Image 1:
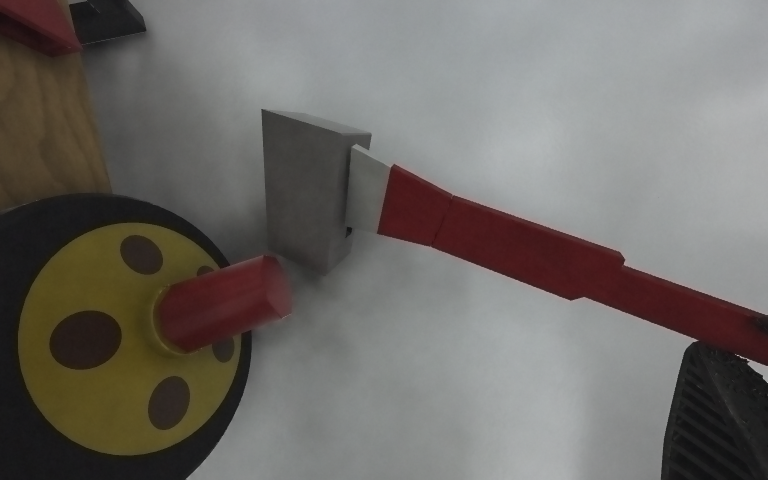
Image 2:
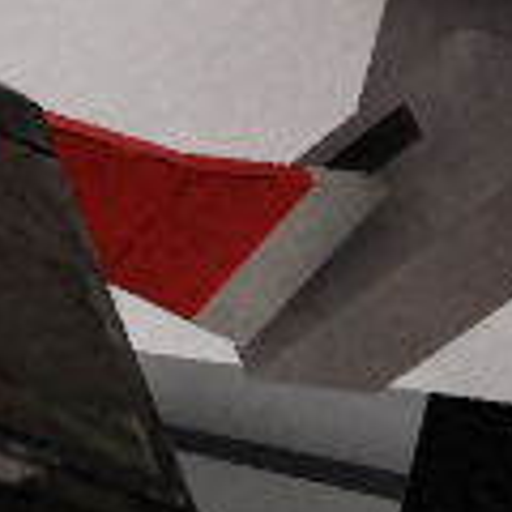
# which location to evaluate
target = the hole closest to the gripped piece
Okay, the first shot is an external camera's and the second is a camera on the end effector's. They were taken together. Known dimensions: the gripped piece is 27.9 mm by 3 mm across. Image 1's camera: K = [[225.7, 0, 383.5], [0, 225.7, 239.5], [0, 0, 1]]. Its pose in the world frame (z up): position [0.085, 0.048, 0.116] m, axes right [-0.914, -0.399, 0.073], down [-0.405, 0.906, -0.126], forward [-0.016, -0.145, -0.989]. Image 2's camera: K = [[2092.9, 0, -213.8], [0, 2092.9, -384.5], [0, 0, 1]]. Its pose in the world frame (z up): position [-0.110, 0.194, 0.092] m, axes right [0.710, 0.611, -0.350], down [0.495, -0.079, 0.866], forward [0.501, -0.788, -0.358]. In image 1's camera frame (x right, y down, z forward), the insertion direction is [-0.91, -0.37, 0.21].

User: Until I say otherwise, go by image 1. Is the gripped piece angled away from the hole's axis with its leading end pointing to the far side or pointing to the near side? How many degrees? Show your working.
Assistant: If it were straight, the gripped piece would be seen about 65° from end-on
It's seen about 69° from end-on
Its tail end leans 69 - 65 = 4° to the far side, so its leading end points to the near side
Answer: near side, 4°
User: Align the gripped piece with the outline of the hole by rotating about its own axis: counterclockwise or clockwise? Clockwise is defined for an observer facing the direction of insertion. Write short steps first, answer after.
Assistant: Across its leading end, its midline runs from (346,224) to (353,144)
Matched to the hole, that would run from (342,227) to (357,143)
So it's rolled about 11° counterclockwise
Answer: clockwise
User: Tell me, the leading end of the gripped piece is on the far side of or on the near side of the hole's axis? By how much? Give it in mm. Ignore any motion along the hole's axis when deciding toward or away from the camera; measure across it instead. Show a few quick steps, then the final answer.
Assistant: Image 1: leading end at (349,189), hole at (354,200)
Image 2: leading end at (309,262), hole at (325,185)
Let g be the gap along the axis, d the offset away from image 1's camera, and s the offset downward in image 1
s ≈ -2.9 mm
In image 1 it looks -2.5 mm out along the axis: 0.92 g + 0.39 d + 0.01 s = -2.5
In image 2 it looks 9.3 mm across the axis (down is positive): -0.95 d - 0.31 s = 9.3
Solving: g = 1.1 mm, d = -8.8 mm
Answer: near side, 8.8 mm
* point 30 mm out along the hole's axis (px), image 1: (435,230)
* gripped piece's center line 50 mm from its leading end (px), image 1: (509,247)
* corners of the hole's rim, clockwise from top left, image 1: (357,158), (364,157), (351,233), (345,238)
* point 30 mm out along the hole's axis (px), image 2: (160,152)
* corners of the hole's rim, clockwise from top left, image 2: (235,233), (404,101), (422,135), (250,266)
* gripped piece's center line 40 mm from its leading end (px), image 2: (79,198)
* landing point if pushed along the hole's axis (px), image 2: (315,263)
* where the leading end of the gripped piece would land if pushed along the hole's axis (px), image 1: (346,188)
